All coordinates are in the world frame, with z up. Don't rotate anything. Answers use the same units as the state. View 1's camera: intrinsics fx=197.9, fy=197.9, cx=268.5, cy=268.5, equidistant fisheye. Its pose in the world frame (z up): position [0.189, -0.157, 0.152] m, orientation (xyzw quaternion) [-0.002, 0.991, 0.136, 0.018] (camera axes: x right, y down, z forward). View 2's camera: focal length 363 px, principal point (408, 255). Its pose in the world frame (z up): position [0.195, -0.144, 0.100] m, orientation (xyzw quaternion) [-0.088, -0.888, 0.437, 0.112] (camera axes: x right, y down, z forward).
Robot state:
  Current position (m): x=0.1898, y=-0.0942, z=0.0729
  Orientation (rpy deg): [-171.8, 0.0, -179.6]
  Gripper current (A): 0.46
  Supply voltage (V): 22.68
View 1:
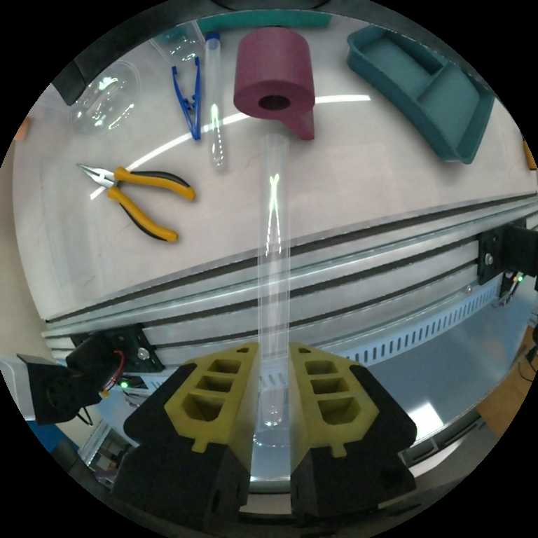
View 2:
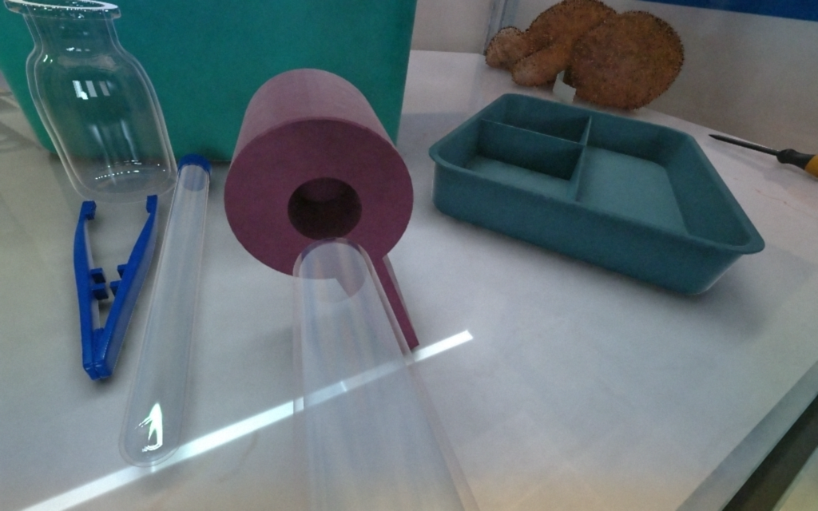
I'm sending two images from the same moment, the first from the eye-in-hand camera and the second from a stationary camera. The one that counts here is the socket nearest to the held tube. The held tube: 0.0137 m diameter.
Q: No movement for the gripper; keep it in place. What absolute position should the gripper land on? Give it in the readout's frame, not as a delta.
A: x=0.1898, y=-0.0942, z=0.0729
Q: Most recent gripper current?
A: 0.46 A
